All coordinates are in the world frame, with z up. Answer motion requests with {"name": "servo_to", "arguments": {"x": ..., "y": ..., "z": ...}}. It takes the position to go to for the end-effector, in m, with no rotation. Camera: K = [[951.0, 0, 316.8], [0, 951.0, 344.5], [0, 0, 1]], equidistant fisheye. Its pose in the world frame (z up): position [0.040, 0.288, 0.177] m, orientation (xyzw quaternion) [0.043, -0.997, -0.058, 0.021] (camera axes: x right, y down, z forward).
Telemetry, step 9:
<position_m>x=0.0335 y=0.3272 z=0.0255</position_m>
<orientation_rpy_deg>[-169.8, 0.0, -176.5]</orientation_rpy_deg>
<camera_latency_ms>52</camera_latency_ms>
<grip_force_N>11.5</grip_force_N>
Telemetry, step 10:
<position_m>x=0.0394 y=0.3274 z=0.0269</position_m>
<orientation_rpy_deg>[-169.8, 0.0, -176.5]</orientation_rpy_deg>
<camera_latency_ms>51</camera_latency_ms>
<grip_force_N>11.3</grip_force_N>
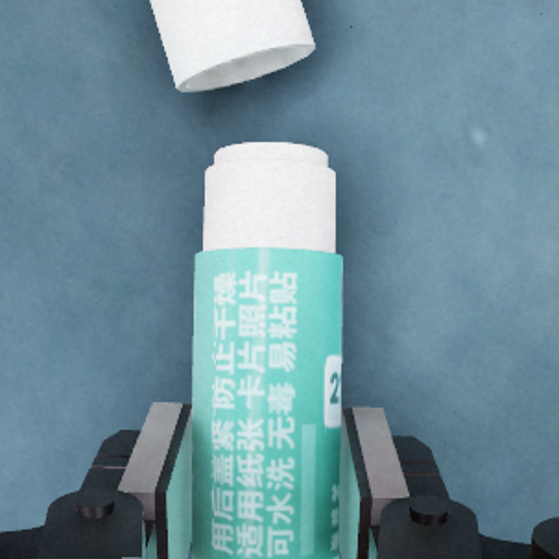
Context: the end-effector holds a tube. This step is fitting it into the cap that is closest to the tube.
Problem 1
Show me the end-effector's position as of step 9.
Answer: x=0.0335 y=0.3272 z=0.0255
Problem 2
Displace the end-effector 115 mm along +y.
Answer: {"name": "servo_to", "arguments": {"x": 0.0394, "y": 0.4424, "z": 0.0269}}
